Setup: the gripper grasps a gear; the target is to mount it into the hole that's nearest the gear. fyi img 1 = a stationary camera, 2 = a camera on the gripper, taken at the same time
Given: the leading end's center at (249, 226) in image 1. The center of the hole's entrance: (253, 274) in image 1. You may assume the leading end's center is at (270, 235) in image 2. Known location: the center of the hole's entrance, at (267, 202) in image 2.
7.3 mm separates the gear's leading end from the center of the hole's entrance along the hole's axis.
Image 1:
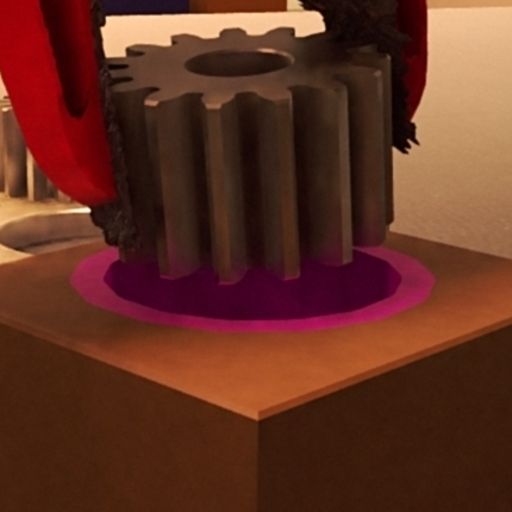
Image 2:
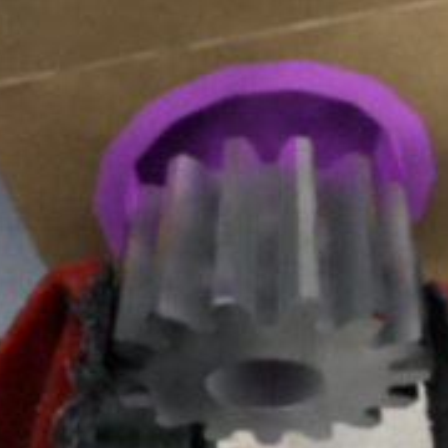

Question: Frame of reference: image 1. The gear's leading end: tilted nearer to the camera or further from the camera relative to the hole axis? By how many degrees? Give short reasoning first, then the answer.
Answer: If it were straight, the gear would be seen about 76° from end-on
It's seen about 69° from end-on
Its tail end leans 76 - 69 = 7° nearer to the camera, so its leading end points further from the camera
Answer: 7 degrees further
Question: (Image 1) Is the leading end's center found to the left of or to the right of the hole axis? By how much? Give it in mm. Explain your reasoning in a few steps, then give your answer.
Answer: Leading end at (249, 226), hole at (253, 274)
Gap along the axis ≈ 7.3 mm
Pushed straight in, it lands at (248, 274)
Its miss has a component of 4.3 px to the left
Scale that way ≈ 6.73 px/mm
Offset = 4.3 / 6.73 = 0.6 mm
Answer: 0.6 mm left
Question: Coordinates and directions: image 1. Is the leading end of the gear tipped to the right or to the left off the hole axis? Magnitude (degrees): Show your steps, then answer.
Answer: Leading end at (249, 226)
20 mm back along its center line: (241, 95)
If it were straight, that would be at (250, 91)
The difference has a component of 9.4 px to the left
At about 7.0 px/mm, that's 9.4 / 7.0 = 1.3 mm
Its tail end leans asin(1.3 / 20) = 4° that way, so its leading end points to the right
Answer: 4 degrees right
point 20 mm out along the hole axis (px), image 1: (254, 141)
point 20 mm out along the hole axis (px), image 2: (284, 306)
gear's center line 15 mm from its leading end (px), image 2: (269, 321)
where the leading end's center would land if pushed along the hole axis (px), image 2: (264, 200)
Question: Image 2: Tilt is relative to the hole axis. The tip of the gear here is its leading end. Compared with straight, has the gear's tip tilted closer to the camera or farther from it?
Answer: Closer to the camera.
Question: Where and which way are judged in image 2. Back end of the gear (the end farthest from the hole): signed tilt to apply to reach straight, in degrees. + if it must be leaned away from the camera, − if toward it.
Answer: -3°
